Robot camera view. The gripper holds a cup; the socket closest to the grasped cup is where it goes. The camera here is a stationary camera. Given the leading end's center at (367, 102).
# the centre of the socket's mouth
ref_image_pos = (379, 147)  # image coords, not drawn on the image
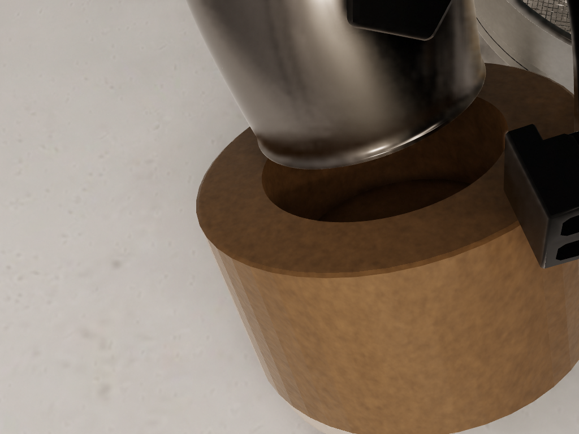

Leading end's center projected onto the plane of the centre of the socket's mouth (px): (377, 142)
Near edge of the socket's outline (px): (396, 215)
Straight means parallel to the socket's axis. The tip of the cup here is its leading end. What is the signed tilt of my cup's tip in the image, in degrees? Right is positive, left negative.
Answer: 5°
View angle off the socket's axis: 61°
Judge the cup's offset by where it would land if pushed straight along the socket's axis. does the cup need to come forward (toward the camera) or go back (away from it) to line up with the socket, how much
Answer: forward, 3.8 mm
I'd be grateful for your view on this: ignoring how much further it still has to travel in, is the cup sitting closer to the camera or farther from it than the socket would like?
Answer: farther
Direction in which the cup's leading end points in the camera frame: [0.35, 0.78, 0.52]
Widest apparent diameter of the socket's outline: 252 px
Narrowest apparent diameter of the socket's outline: 121 px
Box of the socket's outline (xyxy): [262, 89, 507, 222]
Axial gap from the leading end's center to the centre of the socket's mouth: 13.8 mm
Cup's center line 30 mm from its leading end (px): (335, 9)
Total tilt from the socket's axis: 5°
